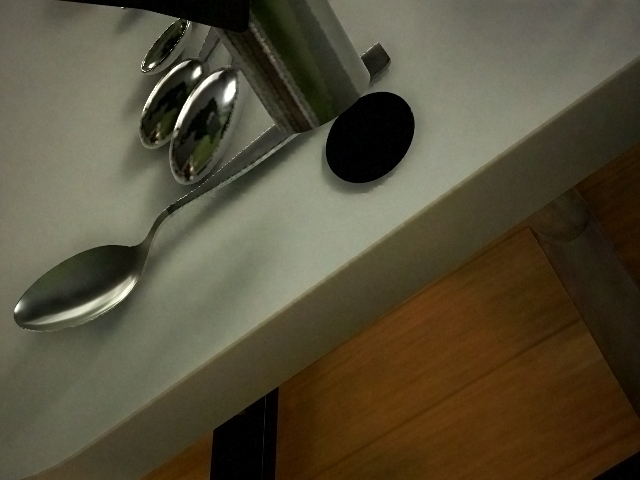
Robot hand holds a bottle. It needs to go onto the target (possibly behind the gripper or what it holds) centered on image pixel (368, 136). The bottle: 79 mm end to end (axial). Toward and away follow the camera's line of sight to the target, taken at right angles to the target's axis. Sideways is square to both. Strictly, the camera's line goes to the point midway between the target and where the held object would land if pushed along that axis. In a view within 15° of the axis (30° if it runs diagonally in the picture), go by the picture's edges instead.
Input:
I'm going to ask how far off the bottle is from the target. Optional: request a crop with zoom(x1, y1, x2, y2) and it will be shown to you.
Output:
zoom(230, 0, 510, 280)
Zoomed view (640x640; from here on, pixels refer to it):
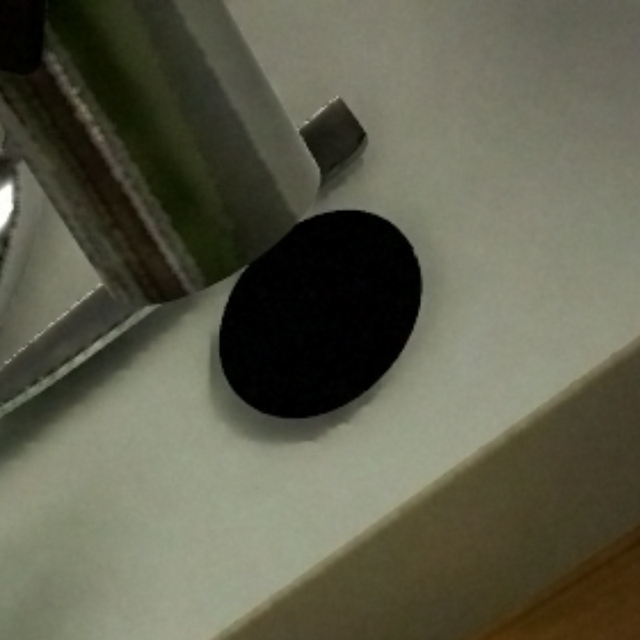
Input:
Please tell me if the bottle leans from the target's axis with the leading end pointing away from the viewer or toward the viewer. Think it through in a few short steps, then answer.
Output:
If it were straight, the bottle would be seen about 46° from end-on
It's seen about 67° from end-on
Its back end leans 67 - 46 = 21° away from the viewer, so its leading end points toward the viewer
Answer: toward
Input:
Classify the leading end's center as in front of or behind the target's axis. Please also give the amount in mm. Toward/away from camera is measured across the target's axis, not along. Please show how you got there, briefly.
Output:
Leading end at (212, 228), target at (315, 311)
Gap along the axis ≈ 27.6 mm
Pushed straight on, it lands at (316, 323)
Its miss has a component of 8.5 px toward the viewer
Scale that way ≈ 5.22 px/mm
Offset = 8.5 / 5.22 = 1.6 mm
Answer: in front, 1.6 mm
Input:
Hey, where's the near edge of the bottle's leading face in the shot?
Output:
(260, 256)
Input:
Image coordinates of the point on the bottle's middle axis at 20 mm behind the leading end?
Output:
(136, 103)
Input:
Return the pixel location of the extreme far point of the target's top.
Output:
(254, 255)
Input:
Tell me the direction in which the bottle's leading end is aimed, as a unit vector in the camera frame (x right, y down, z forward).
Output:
[0.48, 0.72, 0.50]
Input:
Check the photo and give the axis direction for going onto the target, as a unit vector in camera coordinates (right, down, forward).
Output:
[0.54, 0.37, 0.76]
